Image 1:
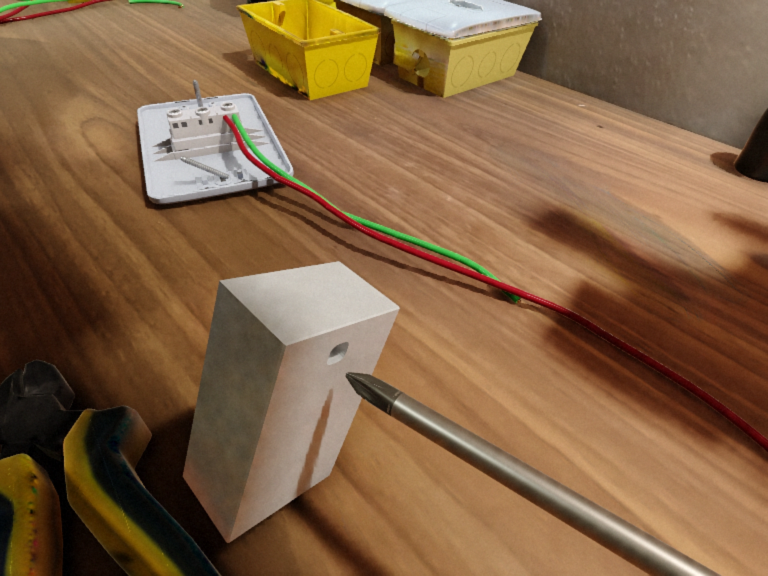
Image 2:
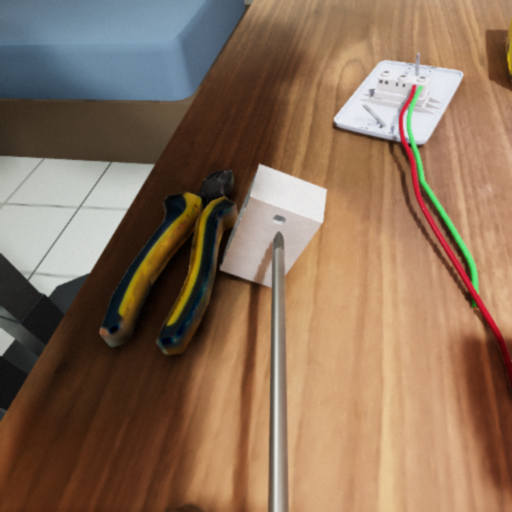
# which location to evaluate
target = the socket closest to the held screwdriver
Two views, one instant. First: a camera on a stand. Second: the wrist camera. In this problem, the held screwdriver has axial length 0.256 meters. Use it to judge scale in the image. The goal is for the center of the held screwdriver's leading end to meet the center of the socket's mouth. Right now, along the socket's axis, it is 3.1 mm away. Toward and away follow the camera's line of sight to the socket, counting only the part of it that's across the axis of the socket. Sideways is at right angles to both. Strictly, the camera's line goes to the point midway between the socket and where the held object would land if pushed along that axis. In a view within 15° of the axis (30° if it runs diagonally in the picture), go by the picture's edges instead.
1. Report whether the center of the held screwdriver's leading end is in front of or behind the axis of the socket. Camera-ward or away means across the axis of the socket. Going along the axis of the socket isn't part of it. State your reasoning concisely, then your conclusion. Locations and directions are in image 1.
Image 1: leading end at x=346, y=374, socket at x=338, y=353
Image 2: leading end at x=278, y=231, socket at x=279, y=220
Let g be the gap along the axis, d the offset away from image 1's camera, and s the offset downward in image 1
s ≈ 2.2 mm
In image 1 it looks 4.9 mm out along the axis: 0.89 g + 0.46 d - 0.01 s = 4.9
In image 2 it looks 1.0 mm across the axis (right is positive): 0.58 d - 0.81 s = 1.0
Solving: g = 3.1 mm, d = 4.8 mm
So: Behind
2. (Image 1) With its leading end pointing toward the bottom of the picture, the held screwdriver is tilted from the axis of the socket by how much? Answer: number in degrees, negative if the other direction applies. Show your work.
Leading end at x=346, y=374
50 mm back along its center line: x=551, y=496
If it were straight, that would be at x=525, y=540
The difference has a component of 50.2 px toward the top of the picture
At about 5.43 px/mm, that's 50.2 / 5.43 = 9.2 mm
Its back end leans asin(9.2 / 50) = 11° that way, so its leading end points toward the bottom of the picture
So: 11
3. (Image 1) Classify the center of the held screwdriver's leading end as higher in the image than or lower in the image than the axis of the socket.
Lower
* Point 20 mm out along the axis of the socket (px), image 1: x=399, y=409
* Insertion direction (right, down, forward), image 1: [-0.71, -0.53, 0.47]
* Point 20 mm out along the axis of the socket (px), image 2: x=272, y=250
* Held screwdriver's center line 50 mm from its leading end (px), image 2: x=278, y=312
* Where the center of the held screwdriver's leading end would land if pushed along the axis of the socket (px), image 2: x=279, y=227
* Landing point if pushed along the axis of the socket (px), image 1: x=338, y=366
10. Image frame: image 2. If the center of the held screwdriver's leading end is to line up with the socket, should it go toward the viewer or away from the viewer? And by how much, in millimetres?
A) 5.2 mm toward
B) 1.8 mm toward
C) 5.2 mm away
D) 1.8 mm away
A
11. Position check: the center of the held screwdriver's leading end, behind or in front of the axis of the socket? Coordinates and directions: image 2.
Behind
